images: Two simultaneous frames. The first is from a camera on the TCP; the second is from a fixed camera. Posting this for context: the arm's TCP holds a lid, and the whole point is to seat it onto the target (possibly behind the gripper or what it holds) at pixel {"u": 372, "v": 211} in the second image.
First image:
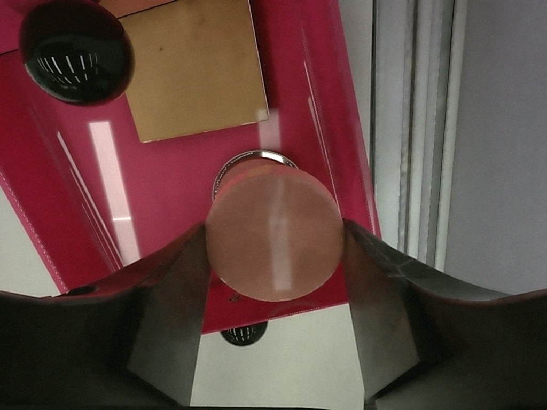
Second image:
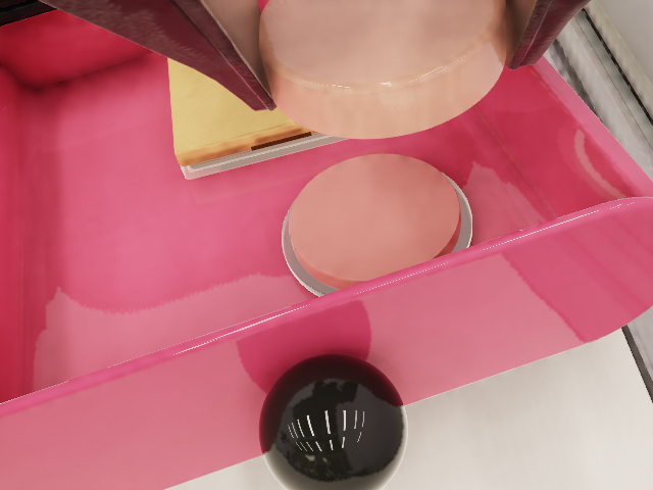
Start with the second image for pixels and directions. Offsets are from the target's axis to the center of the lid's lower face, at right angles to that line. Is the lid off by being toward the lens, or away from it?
Away from the lens, 4 mm.
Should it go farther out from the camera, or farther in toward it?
Farther in toward the camera, 4 mm.
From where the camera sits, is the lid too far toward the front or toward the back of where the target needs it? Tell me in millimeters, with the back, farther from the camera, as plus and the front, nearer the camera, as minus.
+4 mm
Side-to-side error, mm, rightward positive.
9 mm
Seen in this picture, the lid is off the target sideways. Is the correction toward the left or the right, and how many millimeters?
Toward the left, 9 mm
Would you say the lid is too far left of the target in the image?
No
